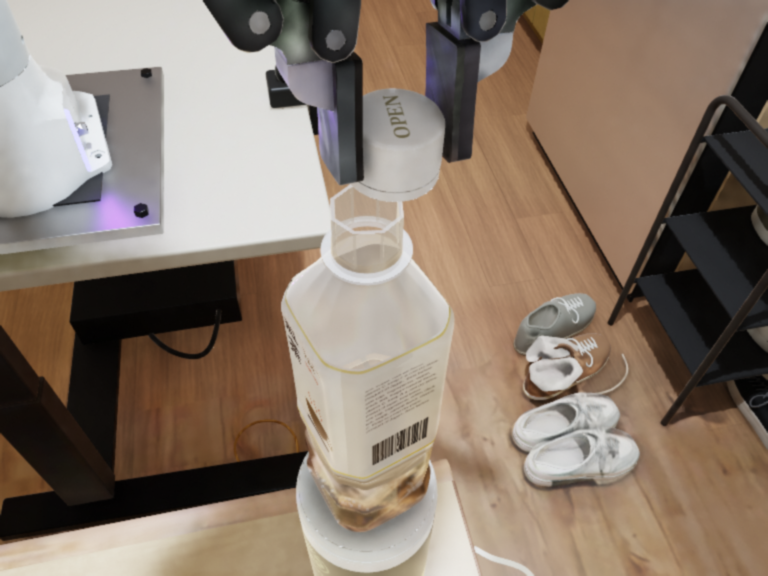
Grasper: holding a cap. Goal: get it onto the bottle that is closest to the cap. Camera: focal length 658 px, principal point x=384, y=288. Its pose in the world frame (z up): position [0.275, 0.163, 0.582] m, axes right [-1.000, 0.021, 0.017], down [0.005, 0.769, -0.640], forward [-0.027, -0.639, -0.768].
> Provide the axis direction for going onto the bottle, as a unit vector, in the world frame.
[0.00, 0.00, -1.00]

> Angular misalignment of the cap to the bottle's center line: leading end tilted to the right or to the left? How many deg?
left, 3 deg

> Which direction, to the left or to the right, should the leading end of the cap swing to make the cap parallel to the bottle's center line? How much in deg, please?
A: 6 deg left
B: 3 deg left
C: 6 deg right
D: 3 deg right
D

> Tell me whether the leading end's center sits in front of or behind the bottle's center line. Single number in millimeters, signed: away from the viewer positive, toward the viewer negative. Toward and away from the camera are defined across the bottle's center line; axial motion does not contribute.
6

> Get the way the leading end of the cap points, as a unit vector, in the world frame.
[0.05, -0.04, -1.00]

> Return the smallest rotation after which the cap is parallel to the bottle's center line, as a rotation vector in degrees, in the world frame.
[3, 3, 0]

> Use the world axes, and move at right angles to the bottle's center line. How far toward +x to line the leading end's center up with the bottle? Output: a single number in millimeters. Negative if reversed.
8

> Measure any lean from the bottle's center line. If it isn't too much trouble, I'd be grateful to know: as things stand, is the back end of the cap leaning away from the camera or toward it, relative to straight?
Toward
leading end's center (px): x=391, y=168
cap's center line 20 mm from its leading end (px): x=396, y=118
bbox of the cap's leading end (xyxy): [343, 136, 438, 202]
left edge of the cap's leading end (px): x=343, y=166
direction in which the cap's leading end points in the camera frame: [-0.06, 0.60, 0.79]
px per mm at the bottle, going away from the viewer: 2.1
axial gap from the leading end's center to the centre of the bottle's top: 11 mm
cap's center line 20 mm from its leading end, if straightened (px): x=393, y=116
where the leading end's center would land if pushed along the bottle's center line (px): x=390, y=195
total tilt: 4 deg
